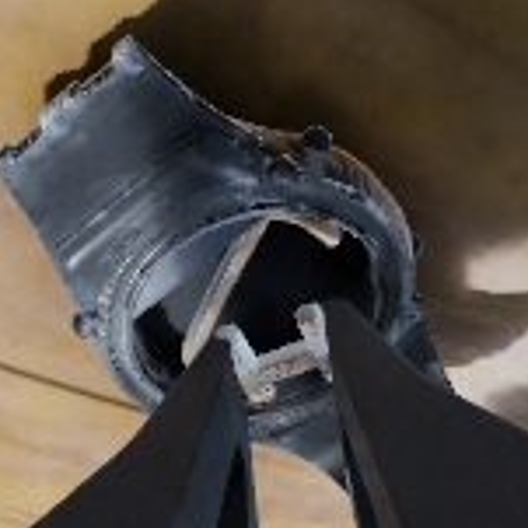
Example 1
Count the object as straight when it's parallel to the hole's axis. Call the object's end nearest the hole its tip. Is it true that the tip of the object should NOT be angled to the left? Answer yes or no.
no
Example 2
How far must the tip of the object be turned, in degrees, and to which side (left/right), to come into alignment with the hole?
9 degrees, left
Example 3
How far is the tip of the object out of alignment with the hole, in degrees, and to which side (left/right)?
9 degrees, right
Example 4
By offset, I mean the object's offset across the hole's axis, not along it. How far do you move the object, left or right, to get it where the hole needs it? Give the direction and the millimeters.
1.7 mm left
